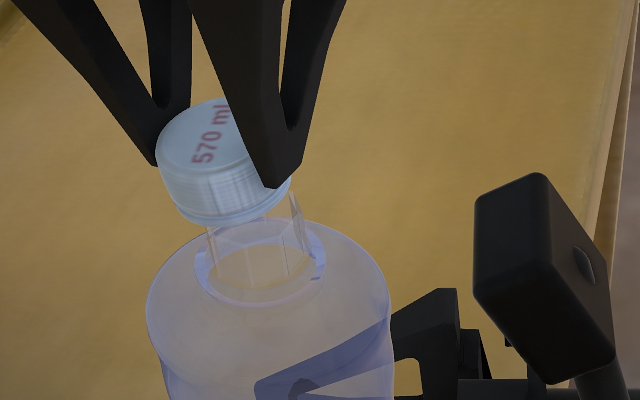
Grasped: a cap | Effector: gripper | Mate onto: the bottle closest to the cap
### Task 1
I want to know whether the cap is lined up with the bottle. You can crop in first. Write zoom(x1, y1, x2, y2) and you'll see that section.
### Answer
zoom(130, 60, 370, 300)
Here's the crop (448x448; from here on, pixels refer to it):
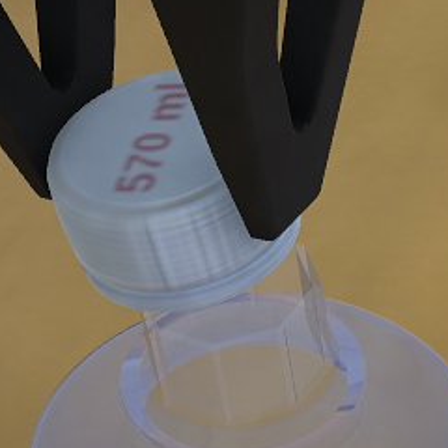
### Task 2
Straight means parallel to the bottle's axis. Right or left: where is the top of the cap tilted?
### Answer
left
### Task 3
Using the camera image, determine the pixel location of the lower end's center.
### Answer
(192, 236)
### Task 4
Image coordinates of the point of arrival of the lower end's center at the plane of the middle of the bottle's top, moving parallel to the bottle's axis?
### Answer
(202, 289)
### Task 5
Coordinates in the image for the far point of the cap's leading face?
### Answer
(179, 168)
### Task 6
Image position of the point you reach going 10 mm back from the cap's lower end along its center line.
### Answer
(175, 183)
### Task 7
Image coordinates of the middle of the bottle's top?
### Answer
(227, 286)
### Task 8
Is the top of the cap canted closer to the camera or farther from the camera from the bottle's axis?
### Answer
Closer
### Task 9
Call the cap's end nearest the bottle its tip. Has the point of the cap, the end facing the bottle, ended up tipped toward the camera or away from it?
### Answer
Away from it
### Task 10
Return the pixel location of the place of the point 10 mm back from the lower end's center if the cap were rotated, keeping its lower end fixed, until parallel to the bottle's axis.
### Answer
(181, 180)
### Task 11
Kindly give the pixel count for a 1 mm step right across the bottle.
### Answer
6.9
